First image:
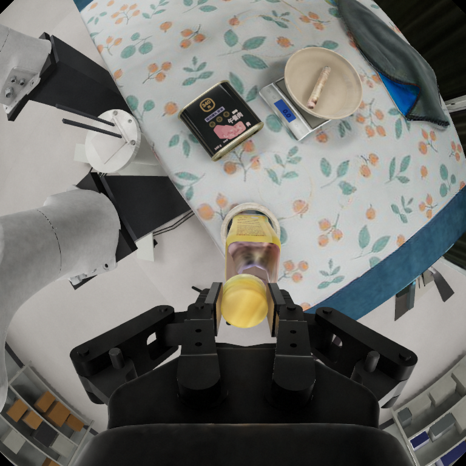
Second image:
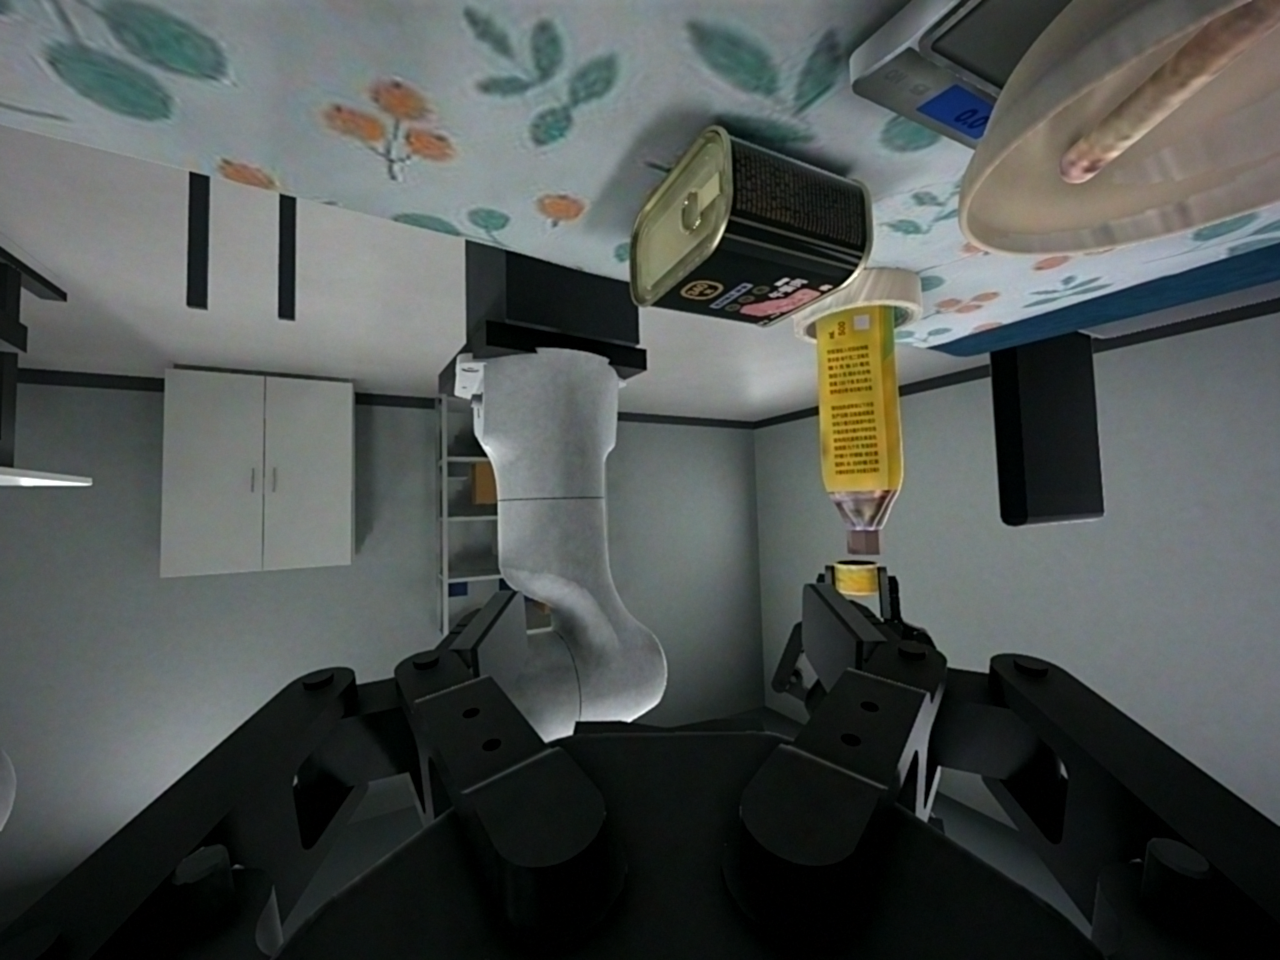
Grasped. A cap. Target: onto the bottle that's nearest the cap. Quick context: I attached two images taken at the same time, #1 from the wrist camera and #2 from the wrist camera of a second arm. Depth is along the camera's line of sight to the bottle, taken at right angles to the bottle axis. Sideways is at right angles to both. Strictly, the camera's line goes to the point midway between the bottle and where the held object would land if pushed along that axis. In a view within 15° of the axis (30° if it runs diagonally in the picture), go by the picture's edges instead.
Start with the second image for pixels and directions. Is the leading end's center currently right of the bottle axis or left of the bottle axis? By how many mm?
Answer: left, 7.9 mm
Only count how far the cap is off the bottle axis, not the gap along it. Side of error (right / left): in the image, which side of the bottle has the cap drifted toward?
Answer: Left
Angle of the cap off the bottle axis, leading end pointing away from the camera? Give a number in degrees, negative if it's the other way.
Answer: -1.0
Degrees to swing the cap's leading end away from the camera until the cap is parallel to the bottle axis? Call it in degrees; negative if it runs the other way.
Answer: 1.0
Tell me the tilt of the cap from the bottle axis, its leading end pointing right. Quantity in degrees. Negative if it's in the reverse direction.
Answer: -0.5
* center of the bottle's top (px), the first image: [254, 291]
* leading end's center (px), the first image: [244, 293]
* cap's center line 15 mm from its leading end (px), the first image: [244, 304]
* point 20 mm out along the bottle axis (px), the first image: [255, 305]
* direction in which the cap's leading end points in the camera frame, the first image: [0.04, -0.25, 0.97]
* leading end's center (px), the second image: [855, 562]
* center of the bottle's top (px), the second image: [866, 553]
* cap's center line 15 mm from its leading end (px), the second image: [856, 581]
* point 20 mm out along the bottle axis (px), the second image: [867, 579]
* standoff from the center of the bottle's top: 7.1 mm
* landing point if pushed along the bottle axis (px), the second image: [855, 553]
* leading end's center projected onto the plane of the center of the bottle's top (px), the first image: [244, 289]
